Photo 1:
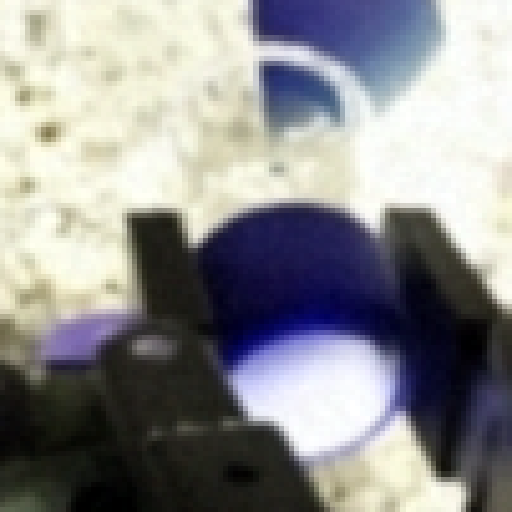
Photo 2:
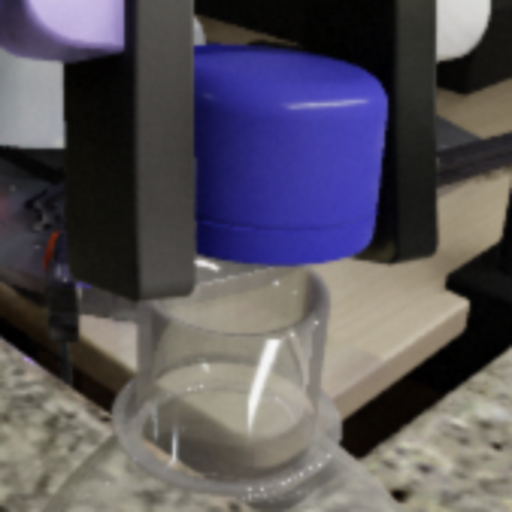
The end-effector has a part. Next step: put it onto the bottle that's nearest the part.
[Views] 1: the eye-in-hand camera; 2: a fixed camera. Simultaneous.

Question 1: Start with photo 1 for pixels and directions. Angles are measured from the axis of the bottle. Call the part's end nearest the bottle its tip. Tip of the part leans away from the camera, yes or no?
Yes
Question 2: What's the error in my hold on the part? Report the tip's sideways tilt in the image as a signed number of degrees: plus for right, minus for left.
-5°
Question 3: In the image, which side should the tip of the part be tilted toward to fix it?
Right
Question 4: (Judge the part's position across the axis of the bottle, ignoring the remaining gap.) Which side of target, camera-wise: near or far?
Far.
